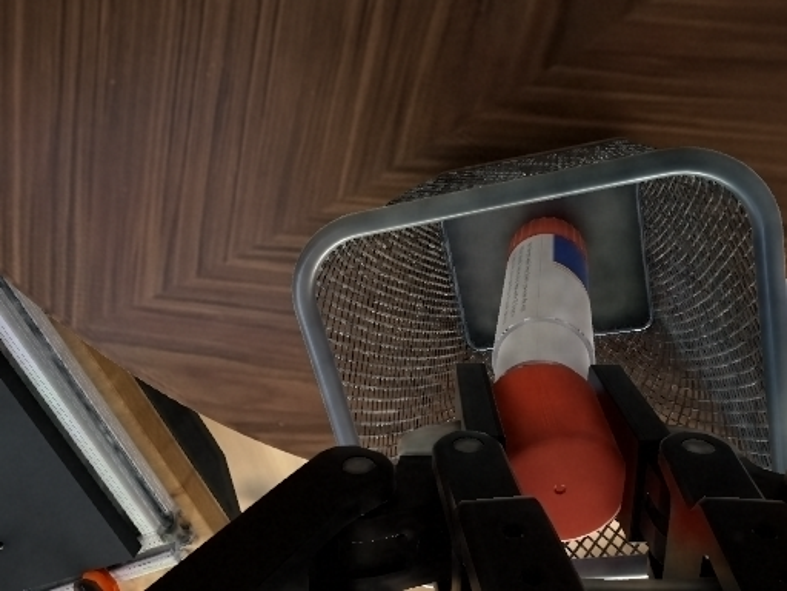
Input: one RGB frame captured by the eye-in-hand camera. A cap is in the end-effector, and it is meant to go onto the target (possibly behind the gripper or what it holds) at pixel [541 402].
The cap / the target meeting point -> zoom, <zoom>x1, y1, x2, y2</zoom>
<zoom>450, 310, 660, 520</zoom>
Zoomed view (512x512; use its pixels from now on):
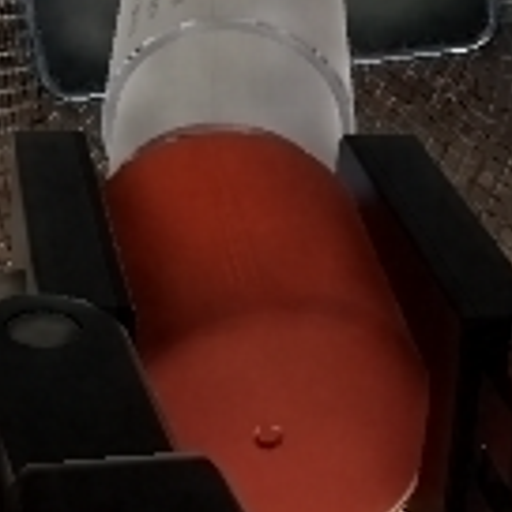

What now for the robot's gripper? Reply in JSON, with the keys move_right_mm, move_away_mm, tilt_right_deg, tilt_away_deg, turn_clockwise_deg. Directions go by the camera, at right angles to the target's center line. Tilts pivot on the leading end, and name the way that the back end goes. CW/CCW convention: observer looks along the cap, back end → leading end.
{"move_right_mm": 0.4, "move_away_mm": 1.5, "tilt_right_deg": -10, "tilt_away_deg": 1, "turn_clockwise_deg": 0}
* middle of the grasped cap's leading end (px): (216, 258)
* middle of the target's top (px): (222, 227)
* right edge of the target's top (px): (348, 235)
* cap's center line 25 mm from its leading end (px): (267, 431)
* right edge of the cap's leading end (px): (364, 254)
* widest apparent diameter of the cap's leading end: 296 px
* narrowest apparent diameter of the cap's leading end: 246 px
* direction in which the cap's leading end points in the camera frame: [0.02, -0.39, 0.92]
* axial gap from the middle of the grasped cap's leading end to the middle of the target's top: 7.8 mm
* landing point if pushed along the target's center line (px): (218, 213)
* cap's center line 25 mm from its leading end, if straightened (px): (209, 433)
